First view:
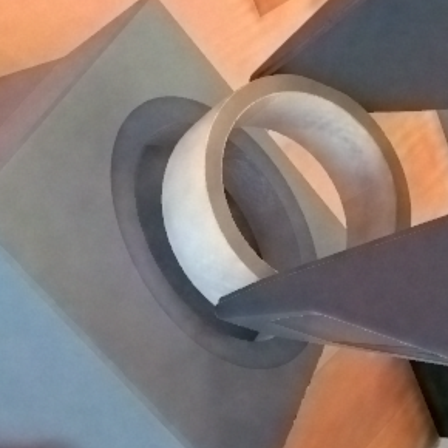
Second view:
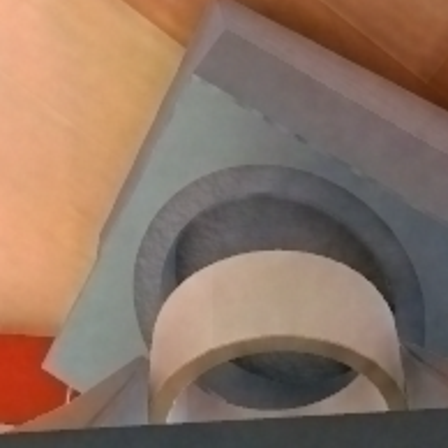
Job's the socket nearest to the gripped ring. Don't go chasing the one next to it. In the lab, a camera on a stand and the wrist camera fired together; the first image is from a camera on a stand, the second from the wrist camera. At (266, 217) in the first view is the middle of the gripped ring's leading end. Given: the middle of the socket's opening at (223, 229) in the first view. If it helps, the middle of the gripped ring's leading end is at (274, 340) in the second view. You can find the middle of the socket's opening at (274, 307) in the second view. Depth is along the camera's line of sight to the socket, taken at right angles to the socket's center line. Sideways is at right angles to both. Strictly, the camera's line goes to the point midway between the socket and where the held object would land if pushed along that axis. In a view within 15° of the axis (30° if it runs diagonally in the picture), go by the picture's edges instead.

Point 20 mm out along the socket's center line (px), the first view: (309, 182)
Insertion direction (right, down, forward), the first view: [-0.73, 0.36, 0.59]
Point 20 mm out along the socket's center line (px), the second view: (250, 387)
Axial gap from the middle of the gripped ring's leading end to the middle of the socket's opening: 9.5 mm
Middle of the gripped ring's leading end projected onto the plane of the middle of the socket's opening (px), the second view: (284, 305)
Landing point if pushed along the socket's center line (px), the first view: (226, 239)
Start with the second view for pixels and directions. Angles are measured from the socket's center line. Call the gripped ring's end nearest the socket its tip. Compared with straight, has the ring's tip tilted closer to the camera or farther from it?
Closer to the camera.
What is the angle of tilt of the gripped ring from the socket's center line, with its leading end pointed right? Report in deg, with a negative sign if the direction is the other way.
-16
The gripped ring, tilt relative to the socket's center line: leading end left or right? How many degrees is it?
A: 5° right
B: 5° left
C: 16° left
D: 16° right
C
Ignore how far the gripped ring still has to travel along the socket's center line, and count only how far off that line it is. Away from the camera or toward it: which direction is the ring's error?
Toward the camera.
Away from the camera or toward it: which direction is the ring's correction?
Away from the camera.
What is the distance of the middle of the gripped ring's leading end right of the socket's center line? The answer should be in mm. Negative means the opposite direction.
+1.5
